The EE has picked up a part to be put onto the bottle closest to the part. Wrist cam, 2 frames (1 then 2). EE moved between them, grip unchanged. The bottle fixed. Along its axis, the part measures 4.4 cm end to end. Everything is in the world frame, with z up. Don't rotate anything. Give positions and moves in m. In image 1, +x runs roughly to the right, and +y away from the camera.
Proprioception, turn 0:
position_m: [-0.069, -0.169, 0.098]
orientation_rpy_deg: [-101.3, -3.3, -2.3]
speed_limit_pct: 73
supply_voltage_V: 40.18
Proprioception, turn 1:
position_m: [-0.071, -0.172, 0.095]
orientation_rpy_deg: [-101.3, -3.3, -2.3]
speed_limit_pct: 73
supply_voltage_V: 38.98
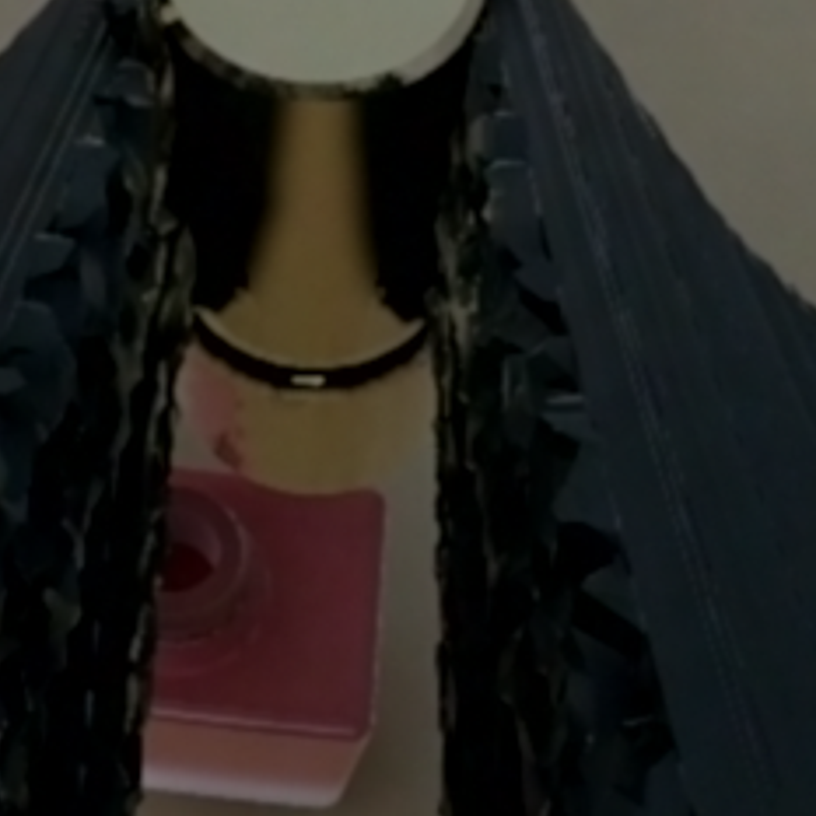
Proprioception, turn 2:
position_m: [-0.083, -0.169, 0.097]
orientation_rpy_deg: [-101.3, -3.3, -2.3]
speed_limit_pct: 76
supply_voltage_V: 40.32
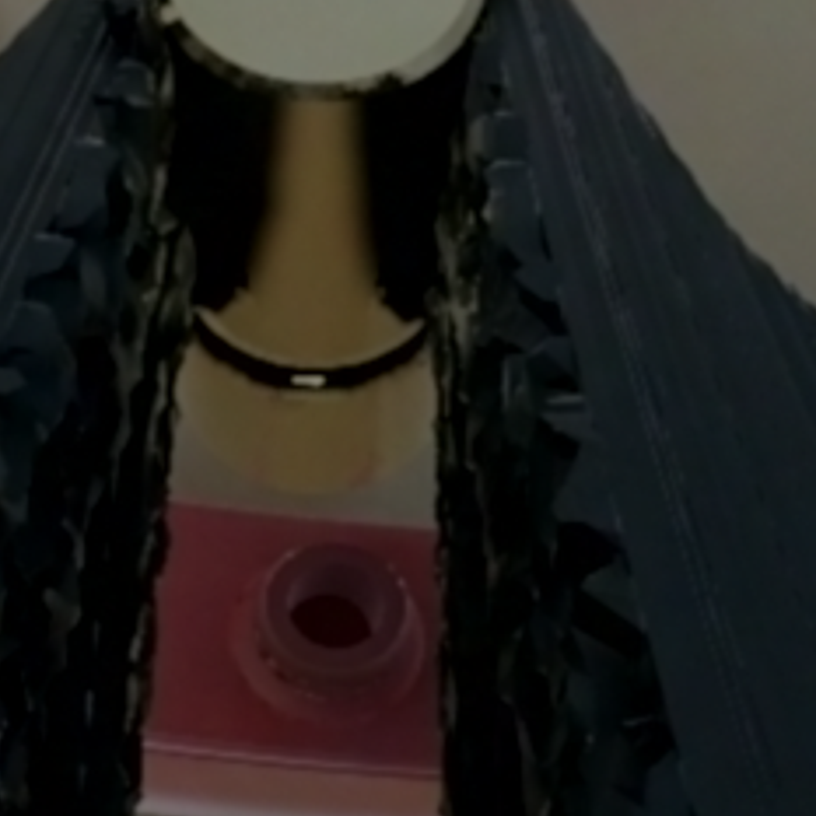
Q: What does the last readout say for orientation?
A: [-101.3, -3.3, -2.3]
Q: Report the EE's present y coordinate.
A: -0.169
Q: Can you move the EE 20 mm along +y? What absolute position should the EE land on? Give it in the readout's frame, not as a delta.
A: [-0.083, -0.149, 0.097]
